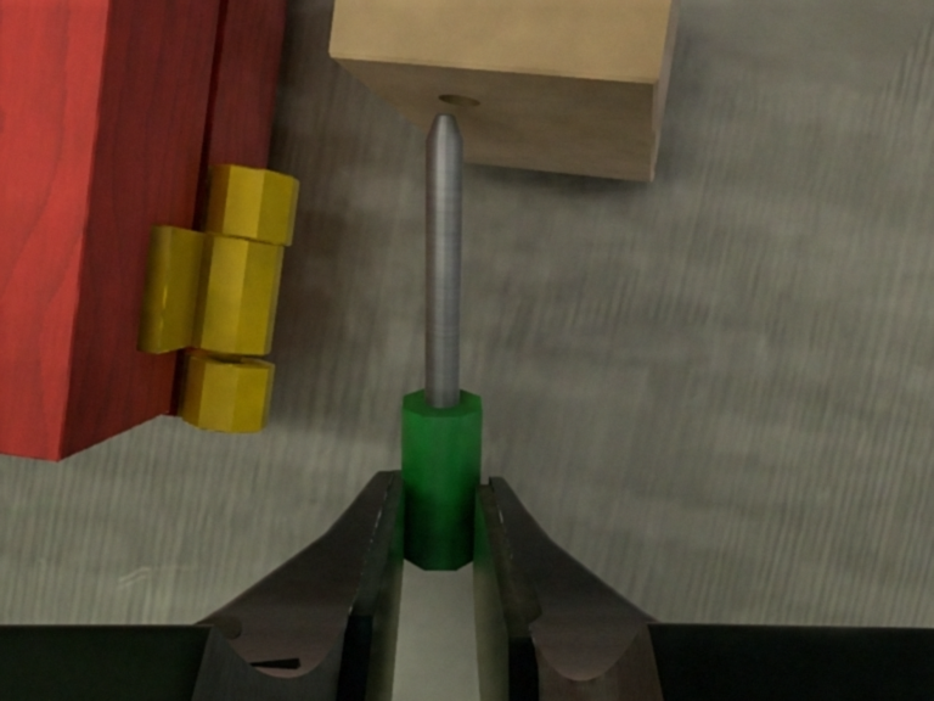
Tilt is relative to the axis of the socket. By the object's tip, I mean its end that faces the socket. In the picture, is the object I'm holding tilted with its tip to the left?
Yes
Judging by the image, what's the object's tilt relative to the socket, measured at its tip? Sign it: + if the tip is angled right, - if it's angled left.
-7°
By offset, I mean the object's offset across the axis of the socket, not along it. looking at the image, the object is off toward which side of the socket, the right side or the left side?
the left side
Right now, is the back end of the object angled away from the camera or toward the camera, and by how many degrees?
Away from the camera, 13 degrees
